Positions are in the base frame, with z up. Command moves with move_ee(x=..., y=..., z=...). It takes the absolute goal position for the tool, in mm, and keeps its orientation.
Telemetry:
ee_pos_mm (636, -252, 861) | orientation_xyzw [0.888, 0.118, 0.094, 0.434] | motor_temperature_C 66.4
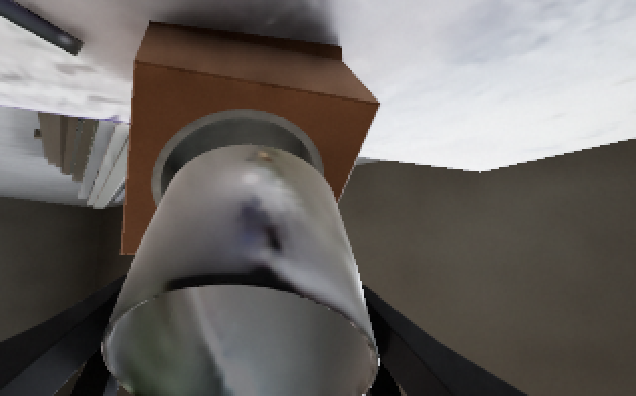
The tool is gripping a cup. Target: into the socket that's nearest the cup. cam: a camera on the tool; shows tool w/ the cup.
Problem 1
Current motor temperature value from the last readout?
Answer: 66.4 C
